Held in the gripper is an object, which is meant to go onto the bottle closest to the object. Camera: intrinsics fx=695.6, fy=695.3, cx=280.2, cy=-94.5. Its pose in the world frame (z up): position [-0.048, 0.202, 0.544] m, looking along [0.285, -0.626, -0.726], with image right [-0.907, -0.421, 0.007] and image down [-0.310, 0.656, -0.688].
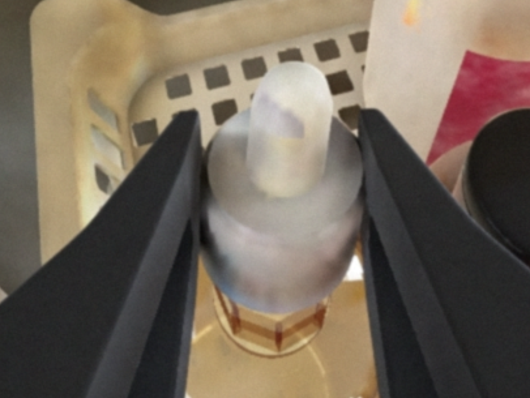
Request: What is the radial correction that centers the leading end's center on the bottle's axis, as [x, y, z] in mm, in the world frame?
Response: [-0.9, 3.0, 0.0]
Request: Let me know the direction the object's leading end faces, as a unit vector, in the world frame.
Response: [-0.09, 0.18, -0.98]
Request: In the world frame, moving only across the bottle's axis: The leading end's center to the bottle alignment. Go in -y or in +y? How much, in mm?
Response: 3.0 mm +y
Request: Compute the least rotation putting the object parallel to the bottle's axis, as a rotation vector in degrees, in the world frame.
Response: [-10, -5, 0]
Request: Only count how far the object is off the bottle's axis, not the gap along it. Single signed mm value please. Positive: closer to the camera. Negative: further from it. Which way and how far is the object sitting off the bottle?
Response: -3.1
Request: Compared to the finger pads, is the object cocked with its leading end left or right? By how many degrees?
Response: 1° left
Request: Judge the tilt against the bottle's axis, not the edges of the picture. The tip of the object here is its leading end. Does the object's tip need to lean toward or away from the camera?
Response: It needs to lean away from the camera.
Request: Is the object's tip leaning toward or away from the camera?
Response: It's leaning toward the camera.
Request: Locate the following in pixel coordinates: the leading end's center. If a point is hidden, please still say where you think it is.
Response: [277, 230]
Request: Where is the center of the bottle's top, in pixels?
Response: [274, 258]
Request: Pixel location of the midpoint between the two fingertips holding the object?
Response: [279, 140]
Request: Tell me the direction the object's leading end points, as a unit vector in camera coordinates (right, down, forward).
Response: [0.00, 0.82, 0.57]
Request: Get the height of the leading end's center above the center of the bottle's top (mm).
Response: 3.2
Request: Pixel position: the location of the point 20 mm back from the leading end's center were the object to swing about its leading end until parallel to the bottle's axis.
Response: [277, 178]
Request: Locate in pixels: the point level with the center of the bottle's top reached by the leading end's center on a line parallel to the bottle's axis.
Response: [277, 237]
